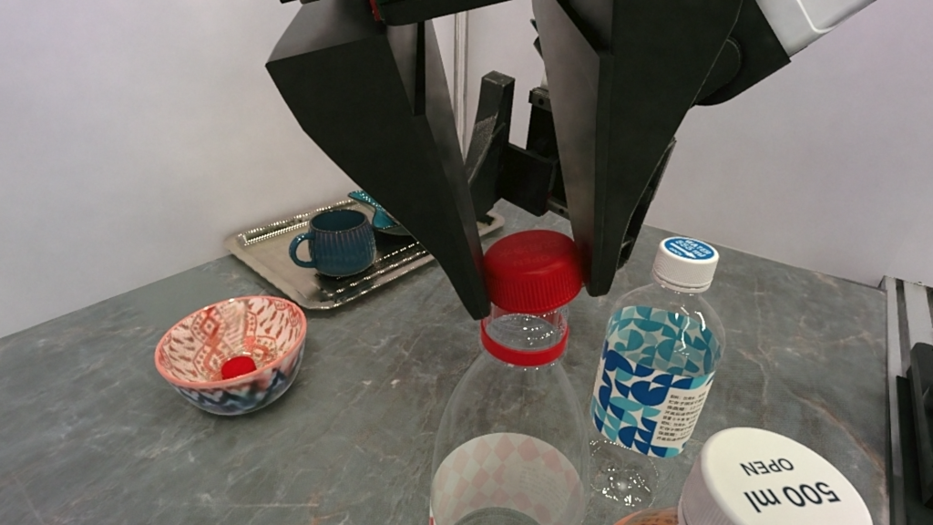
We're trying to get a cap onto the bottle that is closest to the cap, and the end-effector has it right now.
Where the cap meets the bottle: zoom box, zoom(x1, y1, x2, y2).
zoom(440, 210, 610, 380)
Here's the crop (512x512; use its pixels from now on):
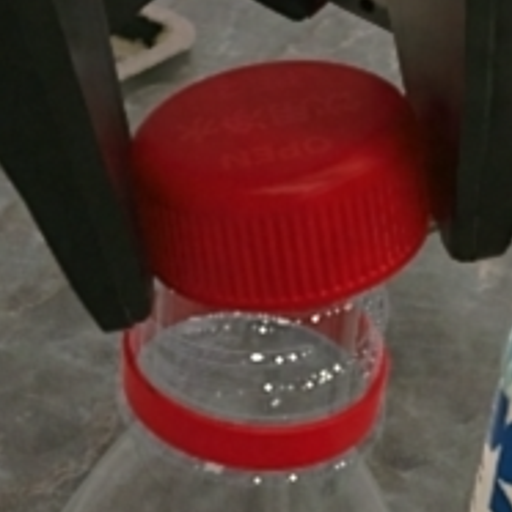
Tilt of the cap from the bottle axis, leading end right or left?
Right
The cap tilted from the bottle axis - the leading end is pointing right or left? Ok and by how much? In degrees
13° right
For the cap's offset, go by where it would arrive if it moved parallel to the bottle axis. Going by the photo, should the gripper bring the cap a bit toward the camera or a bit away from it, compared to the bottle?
A bit away from the camera, 1.2 mm.
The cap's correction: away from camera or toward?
Away from the camera.
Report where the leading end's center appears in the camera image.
(284, 227)
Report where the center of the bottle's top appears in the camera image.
(263, 252)
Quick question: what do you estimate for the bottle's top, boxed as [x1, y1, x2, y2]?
[146, 192, 382, 321]
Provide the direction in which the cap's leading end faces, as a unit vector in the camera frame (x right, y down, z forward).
[0.20, 0.85, 0.48]
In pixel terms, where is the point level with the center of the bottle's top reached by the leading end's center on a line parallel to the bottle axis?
(280, 260)
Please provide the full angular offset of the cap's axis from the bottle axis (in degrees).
13
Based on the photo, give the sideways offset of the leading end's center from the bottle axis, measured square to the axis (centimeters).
0.22
